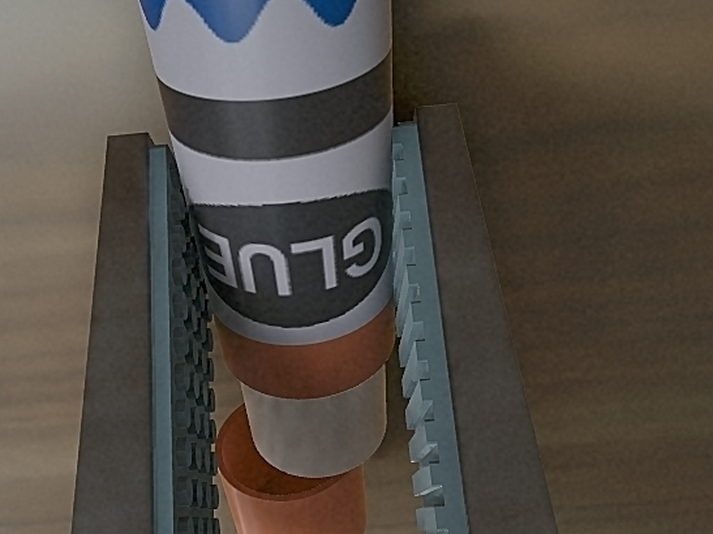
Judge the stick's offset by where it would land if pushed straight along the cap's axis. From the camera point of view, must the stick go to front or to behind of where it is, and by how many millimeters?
To behind, 2.5 mm

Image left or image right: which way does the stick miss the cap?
Image right

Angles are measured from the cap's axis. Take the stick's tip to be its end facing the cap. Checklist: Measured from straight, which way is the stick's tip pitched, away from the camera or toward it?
The tip is pitched 2° away from the camera.

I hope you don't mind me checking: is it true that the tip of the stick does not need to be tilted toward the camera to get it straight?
No
